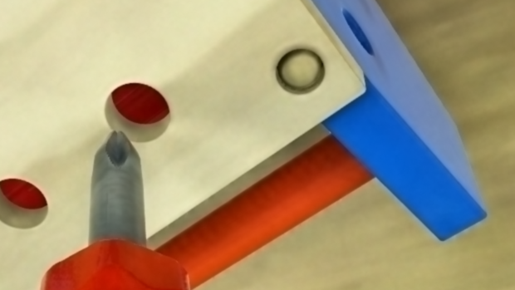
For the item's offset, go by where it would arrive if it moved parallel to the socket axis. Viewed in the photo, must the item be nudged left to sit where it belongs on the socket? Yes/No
No
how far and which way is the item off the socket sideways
2.6 mm left
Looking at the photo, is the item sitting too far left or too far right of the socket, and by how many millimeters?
Too far left, 2.6 mm
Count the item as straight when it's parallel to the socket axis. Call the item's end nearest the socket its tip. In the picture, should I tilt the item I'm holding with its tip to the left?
No
